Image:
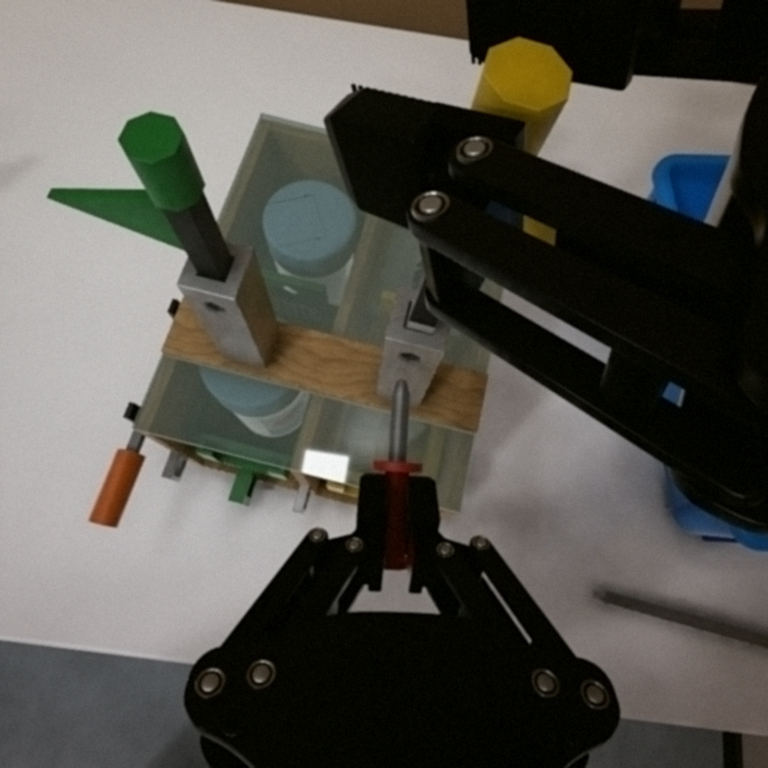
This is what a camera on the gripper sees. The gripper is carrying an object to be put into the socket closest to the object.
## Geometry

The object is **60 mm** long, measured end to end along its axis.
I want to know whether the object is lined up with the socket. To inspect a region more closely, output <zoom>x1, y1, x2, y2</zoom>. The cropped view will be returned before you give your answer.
<zoom>280, 310, 440, 470</zoom>
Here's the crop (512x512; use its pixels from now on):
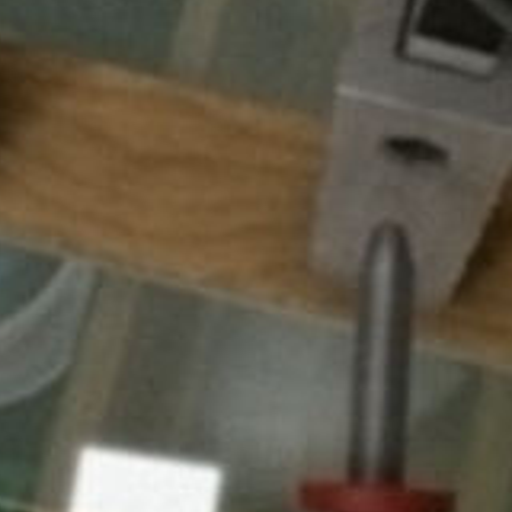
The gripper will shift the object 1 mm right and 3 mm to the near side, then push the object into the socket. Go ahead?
No. That move goes the wrong way. Tilt the object's back end 11° left and 10° to the near side, pivoting on its leading end. Move the object 1 mm right and 3 mm to the far side. Then slide it straight in.
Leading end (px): [389, 224]
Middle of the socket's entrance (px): [417, 153]
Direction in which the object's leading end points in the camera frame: [0.06, -0.99, 0.14]
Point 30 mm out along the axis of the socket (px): [351, 419]
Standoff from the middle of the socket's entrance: 10 mm
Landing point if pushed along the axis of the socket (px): [410, 141]
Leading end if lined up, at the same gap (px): [396, 235]
